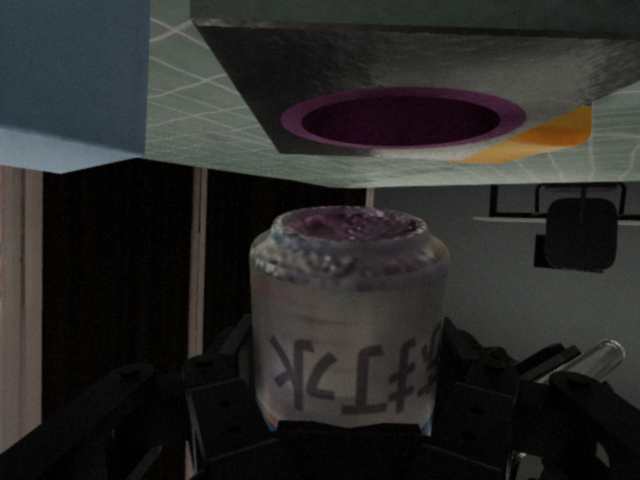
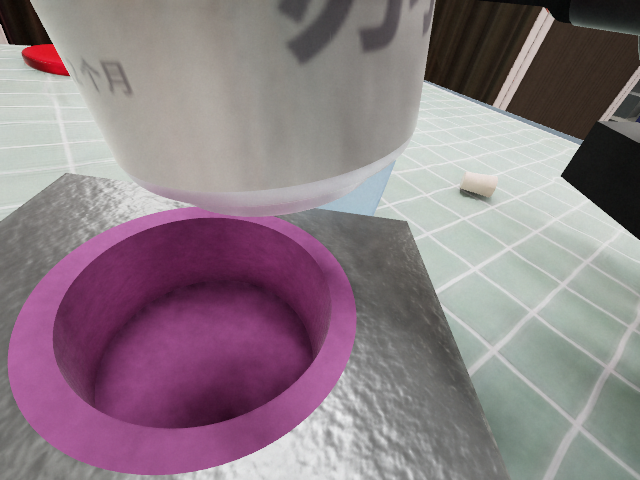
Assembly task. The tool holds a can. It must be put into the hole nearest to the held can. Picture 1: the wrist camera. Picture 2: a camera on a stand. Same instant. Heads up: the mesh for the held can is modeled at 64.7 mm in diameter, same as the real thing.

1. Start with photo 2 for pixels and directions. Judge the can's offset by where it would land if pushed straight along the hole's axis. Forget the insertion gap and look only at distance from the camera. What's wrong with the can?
Too far from the camera.
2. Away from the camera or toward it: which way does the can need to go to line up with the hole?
toward
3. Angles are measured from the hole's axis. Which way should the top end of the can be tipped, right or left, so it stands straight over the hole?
It should be tipped right.
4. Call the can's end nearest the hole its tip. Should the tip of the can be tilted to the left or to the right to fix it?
The tip should be tilted to the left.
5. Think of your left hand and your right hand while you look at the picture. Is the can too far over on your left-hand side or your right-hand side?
It's too far over on the right-hand side.
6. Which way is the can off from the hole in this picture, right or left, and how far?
Right, 16.0 mm
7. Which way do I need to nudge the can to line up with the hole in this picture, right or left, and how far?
Left, 16.0 mm
